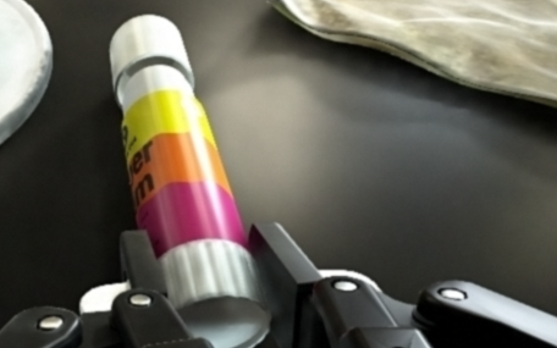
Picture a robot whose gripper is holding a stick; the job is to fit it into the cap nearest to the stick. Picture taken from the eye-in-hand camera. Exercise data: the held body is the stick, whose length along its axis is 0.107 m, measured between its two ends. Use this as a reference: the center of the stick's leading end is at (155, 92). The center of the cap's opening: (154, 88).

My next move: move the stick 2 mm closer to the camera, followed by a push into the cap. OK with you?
No. That move goes the wrong way. Move the stick 2 mm farther from the camera. Then slide it straight in.

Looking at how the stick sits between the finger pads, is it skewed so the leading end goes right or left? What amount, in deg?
0°
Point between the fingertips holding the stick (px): (197, 260)
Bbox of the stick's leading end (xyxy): [123, 64, 187, 119]
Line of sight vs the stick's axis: 35°
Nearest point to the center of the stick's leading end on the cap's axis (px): (155, 97)
